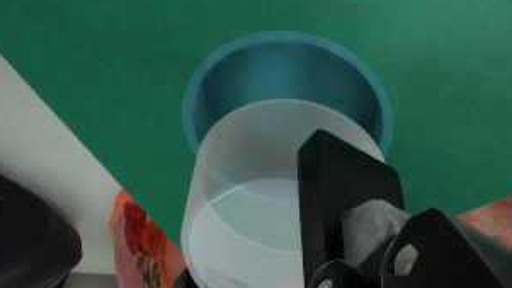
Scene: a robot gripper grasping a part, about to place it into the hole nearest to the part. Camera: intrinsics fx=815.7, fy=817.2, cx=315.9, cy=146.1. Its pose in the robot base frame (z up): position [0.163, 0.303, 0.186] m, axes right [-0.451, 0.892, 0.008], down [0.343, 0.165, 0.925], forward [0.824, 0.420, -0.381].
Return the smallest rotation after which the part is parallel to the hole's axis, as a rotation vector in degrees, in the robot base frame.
[-1, 1, 0]
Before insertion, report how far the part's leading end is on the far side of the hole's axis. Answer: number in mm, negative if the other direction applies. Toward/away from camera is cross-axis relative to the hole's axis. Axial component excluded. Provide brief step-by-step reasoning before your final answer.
Leading end at (291, 181), hole at (287, 125)
Gap along the axis ≈ 15.5 mm
Pushed straight in, it lands at (296, 141)
Its miss has a component of 15.1 px farther from the camera
Scale that way ≈ 3.28 px/mm
Offset = 15.1 / 3.28 = 4.6 mm
Final answer: 4.6
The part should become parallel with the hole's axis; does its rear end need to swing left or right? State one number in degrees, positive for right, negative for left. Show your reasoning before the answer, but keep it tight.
Leading end at (291, 181)
20 mm back along its center line: (284, 238)
If it were straight, that would be at (285, 240)
The difference has a component of 1.8 px left
At about 4.69 px/mm, that's 1.8 / 4.69 = 0.4 mm
Its rear end leans asin(0.4 / 20) = 1° that way, so its leading end points right
Final answer: 1
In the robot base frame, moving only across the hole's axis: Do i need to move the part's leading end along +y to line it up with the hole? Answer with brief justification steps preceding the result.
Move right ≈ -2.5 mm, along [-0.38, 0.92, 0.10]
Move farther from the camera ≈ -4.6 mm, along [0.82, 0.29, 0.50]
y: -2.5 × 0.92 + -4.6 × 0.29 = -3.6 mm
Final answer: no
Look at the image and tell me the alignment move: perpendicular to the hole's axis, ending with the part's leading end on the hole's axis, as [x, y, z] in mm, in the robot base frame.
[-2.8, -3.6, -2.6]
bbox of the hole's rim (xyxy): [192, 40, 383, 199]
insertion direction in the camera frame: [0.04, -0.60, 0.80]
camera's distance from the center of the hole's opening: 20.0 cm
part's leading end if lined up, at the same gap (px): (282, 164)
